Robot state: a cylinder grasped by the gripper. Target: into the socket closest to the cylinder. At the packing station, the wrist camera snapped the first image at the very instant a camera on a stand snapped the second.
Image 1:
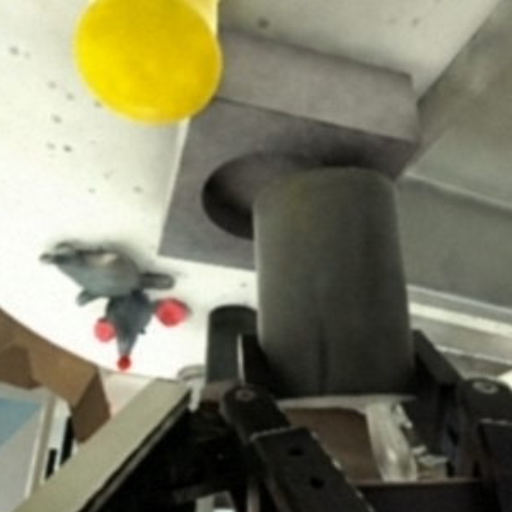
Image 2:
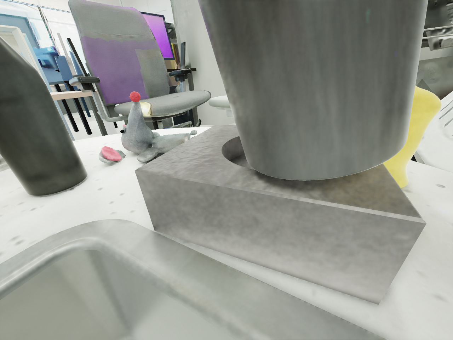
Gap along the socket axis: 8 mm
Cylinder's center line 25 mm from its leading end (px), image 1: x=329, y=279
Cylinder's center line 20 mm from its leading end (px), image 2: x=305, y=73
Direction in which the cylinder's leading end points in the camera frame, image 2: [0.31, 0.83, 0.46]
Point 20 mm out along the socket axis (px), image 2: x=278, y=95
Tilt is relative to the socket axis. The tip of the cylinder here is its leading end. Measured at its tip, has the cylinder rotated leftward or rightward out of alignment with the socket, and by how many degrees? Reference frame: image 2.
Rightward, 13.4°
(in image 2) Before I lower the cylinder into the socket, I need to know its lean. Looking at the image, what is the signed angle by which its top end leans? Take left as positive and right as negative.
13.4°
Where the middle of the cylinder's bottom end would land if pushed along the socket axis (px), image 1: x=322, y=182
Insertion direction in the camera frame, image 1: [0.04, -0.89, 0.45]
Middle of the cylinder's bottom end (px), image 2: x=312, y=140
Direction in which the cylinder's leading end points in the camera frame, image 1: [-0.03, -0.98, 0.21]
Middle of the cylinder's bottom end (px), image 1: x=323, y=201
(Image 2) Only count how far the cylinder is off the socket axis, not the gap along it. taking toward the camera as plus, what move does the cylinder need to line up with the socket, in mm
-14 mm
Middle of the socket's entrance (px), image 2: x=275, y=146
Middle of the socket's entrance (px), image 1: x=270, y=201
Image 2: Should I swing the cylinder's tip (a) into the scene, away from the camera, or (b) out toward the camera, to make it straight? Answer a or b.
b
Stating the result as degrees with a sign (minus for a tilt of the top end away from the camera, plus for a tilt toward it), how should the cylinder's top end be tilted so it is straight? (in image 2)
-6.5°
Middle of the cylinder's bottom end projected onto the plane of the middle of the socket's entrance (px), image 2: x=308, y=162
